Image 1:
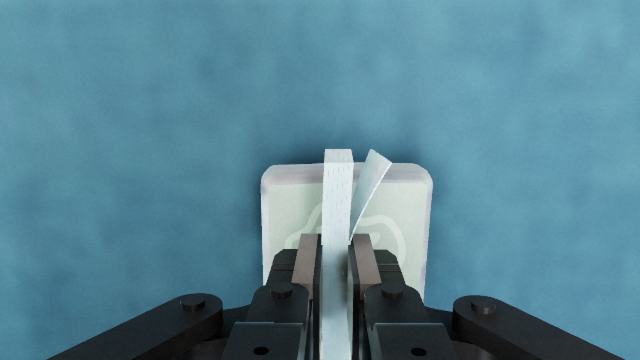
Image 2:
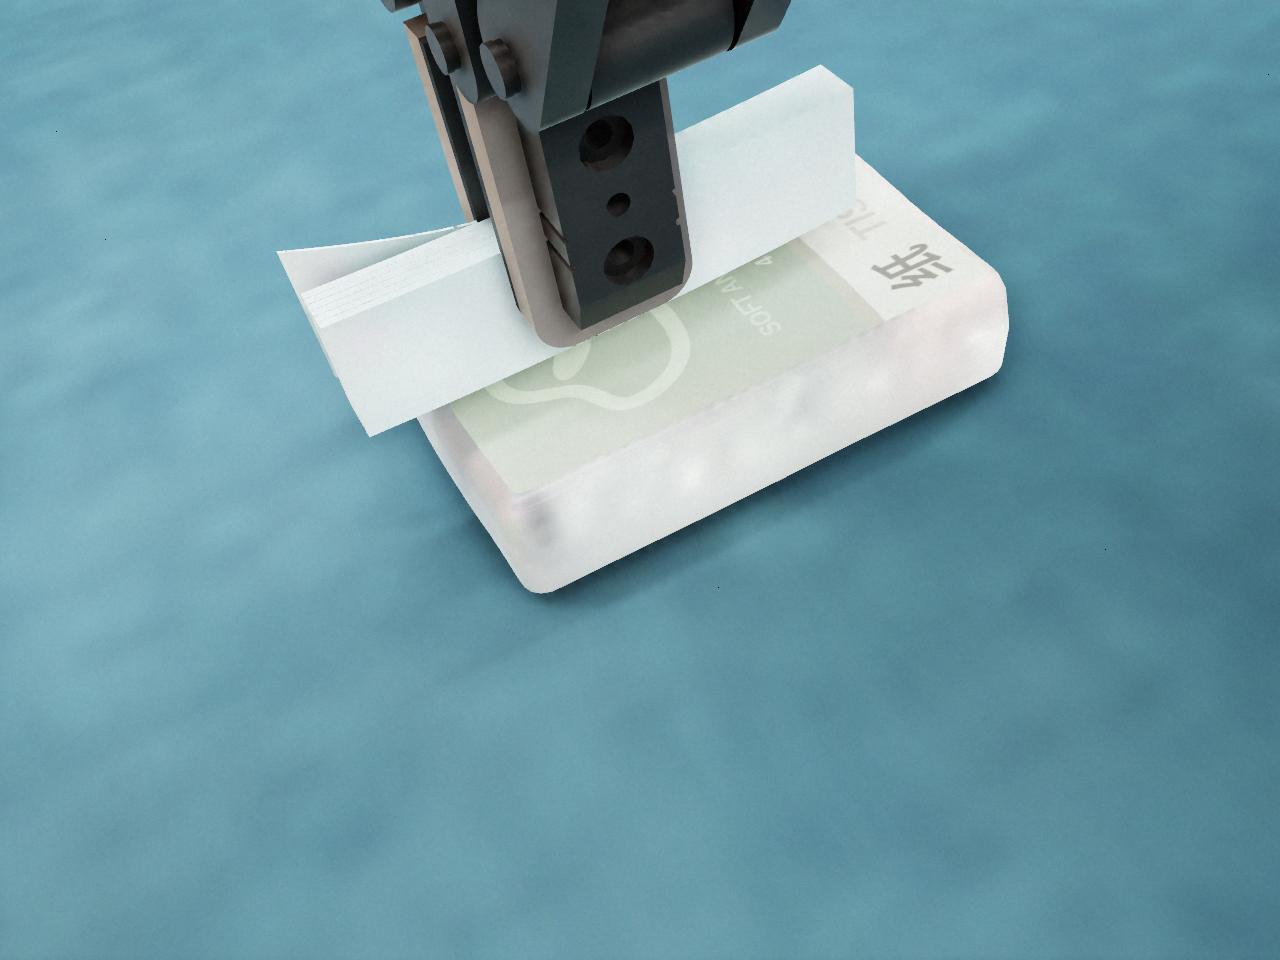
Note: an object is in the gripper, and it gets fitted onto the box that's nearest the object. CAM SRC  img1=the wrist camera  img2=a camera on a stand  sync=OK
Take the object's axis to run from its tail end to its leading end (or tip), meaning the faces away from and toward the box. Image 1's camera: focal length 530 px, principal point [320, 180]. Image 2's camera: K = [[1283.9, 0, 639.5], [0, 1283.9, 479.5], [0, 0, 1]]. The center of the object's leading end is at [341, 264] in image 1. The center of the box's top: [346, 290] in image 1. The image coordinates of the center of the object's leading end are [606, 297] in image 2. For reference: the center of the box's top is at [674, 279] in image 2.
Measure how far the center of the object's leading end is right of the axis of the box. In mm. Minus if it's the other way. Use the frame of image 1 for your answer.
0
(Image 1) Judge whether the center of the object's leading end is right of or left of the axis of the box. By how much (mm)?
0 mm
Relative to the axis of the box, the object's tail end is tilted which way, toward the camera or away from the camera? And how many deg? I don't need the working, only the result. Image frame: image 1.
Toward, 1.4°
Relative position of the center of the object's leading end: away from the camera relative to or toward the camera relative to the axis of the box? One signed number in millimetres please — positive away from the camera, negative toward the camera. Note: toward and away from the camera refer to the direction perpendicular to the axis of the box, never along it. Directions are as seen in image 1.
-11
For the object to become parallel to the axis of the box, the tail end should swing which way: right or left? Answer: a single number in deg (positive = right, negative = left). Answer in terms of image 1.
1.4
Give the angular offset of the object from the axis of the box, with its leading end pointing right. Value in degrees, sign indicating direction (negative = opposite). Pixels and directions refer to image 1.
1.4
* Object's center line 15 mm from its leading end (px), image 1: [343, 285]
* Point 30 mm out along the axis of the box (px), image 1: [352, 342]
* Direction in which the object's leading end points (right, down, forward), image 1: [0.01, -0.25, 0.97]
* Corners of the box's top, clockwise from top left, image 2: [375, 293], [800, 114], [1001, 265], [506, 498]
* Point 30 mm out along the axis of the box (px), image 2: [643, 88]
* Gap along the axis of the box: 3 mm
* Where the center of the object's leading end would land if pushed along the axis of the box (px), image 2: [610, 316]
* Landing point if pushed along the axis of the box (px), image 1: [341, 259]
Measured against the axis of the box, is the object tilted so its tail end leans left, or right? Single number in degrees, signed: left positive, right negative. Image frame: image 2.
0.6
